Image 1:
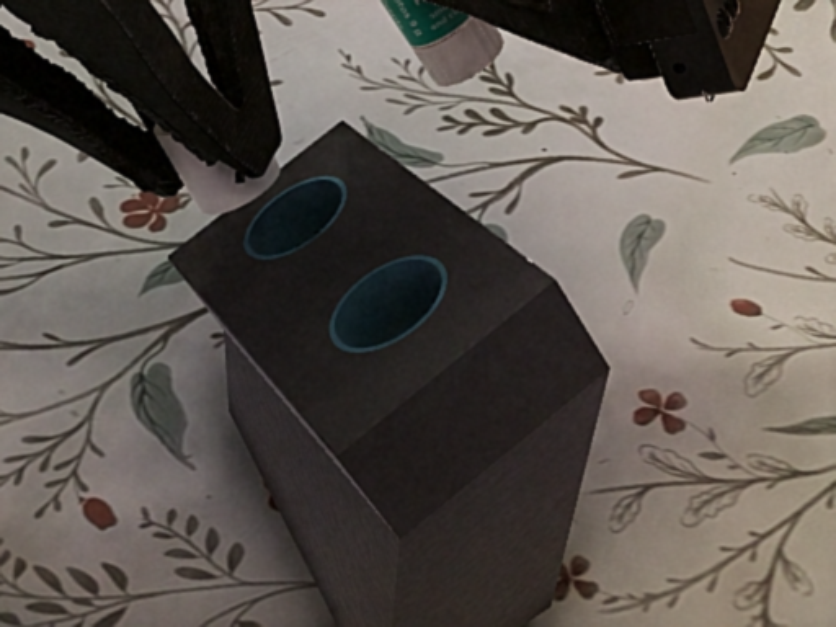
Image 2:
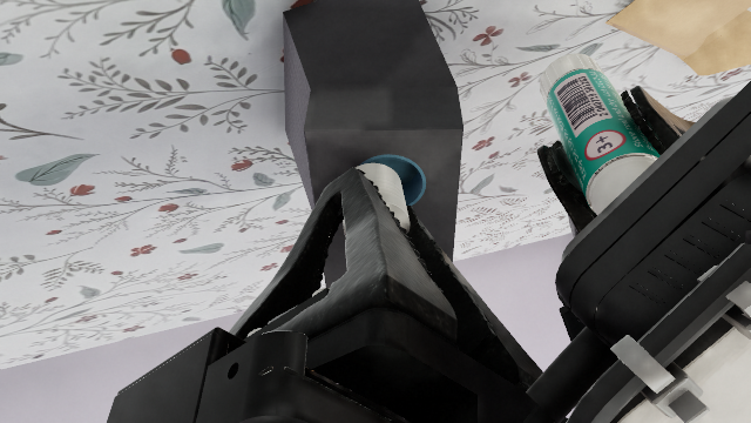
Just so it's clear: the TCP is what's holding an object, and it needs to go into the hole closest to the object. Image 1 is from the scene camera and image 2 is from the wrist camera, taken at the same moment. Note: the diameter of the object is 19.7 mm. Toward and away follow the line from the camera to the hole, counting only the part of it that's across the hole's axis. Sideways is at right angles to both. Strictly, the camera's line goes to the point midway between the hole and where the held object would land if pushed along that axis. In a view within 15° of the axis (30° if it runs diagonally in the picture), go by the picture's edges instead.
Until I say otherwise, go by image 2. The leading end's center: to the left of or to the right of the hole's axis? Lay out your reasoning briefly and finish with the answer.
Leading end at (371, 188), hole at (388, 184)
Gap along the axis ≈ 10.1 mm
Pushed straight in, it lands at (371, 168)
Its miss has a component of 16.9 px left
Scale that way ≈ 2.95 px/mm
Offset = 16.9 / 2.95 = 5.7 mm
Final answer: Left

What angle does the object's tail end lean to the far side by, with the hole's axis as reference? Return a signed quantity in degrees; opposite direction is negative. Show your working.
If it were straight, the object would be seen about 41° from end-on
It's seen about 36° from end-on
Its tail end leans 41 - 36 = 5° to the near side, so its leading end points to the far side
Final answer: -5

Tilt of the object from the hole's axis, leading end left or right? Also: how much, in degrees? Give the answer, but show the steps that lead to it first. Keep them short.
Leading end at (371, 188)
10 mm back along its center line: (373, 207)
If it were straight, that would be at (370, 209)
The difference has a component of 3.5 px right
At about 3.23 px/mm, that's 3.5 / 3.23 = 1.1 mm
Its tail end leans asin(1.1 / 10) = 6° that way, so its leading end points left
Final answer: 6 degrees left

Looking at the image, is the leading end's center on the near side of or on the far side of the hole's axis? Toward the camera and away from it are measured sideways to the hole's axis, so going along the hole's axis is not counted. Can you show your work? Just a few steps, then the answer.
Image 2: leading end at (371, 188), hole at (388, 184)
Image 1: leading end at (239, 188), hole at (294, 217)
Let g be the gap along the axis, d the offset away from image 2's camera, and s the offset to the right in image 2
s ≈ -5.7 mm
In image 2 it looks 1.3 mm out along the axis: 0.65 g + 0.76 d + 0.02 s = 1.3
In image 1 it looks 11.9 mm out along the axis: 0.88 g - 0.48 d + 0.03 s = 11.9
Solving: g = 10.0 mm, d = -6.7 mm
Final answer: Near side
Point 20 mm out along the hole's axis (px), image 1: (246, 148)
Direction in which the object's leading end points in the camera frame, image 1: [0.42, 0.78, 0.46]
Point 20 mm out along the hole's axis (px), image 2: (388, 225)
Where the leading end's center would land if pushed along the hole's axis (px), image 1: (263, 221)

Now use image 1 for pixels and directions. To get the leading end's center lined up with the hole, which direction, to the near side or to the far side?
Near side

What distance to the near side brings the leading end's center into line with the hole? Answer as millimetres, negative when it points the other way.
6.5
